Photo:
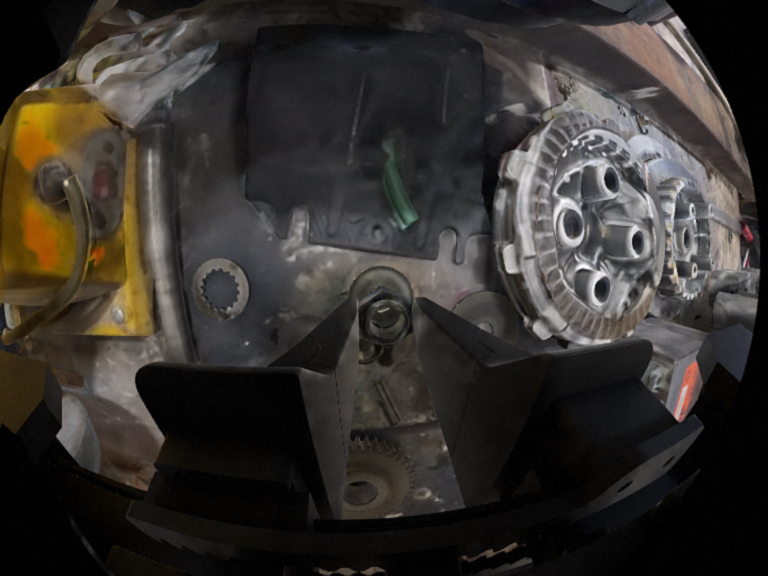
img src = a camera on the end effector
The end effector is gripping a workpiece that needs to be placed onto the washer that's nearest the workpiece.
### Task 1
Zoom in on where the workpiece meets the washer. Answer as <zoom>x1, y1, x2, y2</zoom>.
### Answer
<zoom>300, 210, 460, 370</zoom>
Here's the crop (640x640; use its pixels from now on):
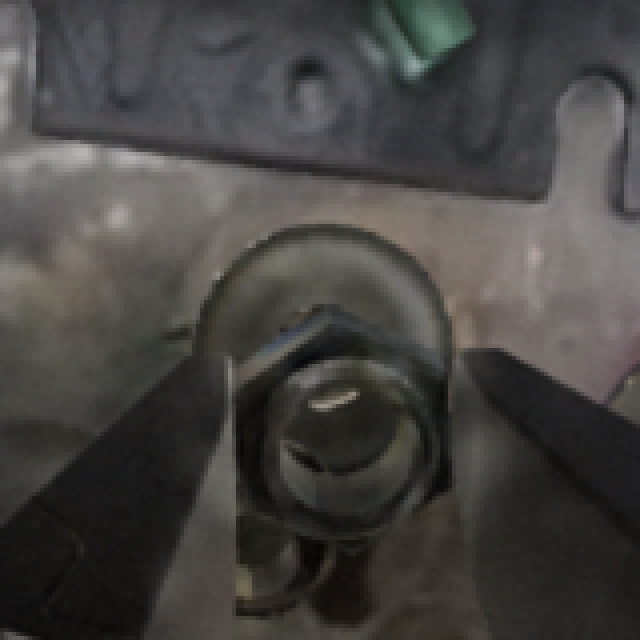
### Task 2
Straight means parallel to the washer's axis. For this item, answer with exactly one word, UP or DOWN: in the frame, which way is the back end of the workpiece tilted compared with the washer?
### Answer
DOWN
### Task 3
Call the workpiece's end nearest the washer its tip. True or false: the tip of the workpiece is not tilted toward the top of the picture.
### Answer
False
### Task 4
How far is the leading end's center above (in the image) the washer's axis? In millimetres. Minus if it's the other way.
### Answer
-3.2
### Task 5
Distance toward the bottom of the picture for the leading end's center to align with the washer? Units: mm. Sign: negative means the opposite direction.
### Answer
-3.2
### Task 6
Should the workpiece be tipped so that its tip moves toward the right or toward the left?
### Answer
Its tip should move toward the left.
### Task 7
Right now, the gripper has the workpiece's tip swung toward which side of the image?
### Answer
Right
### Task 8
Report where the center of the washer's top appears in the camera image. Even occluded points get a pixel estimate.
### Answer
(325, 357)
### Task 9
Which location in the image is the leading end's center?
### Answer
(337, 418)
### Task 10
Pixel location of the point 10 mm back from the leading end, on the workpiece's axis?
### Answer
(346, 456)
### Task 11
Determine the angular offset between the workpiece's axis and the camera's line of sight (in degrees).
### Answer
20 degrees
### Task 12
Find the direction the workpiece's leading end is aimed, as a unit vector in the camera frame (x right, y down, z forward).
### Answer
[-0.08, -0.26, 0.96]
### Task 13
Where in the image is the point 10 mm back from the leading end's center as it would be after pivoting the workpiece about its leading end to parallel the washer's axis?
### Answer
(357, 443)
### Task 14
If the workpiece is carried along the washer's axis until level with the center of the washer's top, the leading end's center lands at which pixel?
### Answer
(312, 386)
